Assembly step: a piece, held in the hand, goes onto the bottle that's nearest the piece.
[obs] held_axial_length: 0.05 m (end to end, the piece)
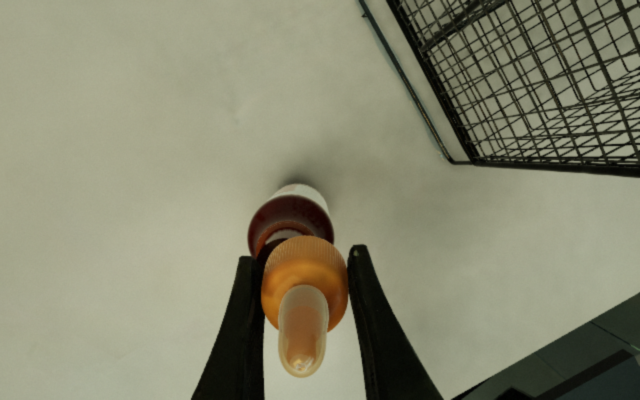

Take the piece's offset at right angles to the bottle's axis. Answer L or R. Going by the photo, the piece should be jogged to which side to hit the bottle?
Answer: L
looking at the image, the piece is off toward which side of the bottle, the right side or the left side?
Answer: the right side
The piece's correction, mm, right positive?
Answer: -9.0 mm
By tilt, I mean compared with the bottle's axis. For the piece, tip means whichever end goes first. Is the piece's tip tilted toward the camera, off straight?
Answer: Yes.
